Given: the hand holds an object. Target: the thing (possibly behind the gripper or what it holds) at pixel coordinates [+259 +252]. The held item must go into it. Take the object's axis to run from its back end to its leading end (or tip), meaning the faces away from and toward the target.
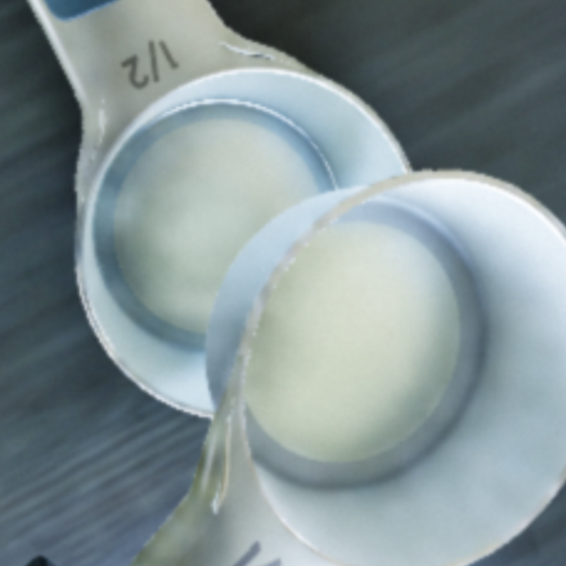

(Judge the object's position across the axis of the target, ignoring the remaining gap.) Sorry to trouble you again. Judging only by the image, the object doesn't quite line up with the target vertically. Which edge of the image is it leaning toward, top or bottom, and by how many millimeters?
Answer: Bottom, 12.3 mm
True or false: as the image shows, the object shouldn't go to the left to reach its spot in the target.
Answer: False
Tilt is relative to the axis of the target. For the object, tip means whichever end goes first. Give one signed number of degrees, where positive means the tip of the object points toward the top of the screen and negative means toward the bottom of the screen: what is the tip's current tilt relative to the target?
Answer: -3.8
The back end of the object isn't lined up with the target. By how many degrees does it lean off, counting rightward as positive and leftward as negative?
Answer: +3.1°
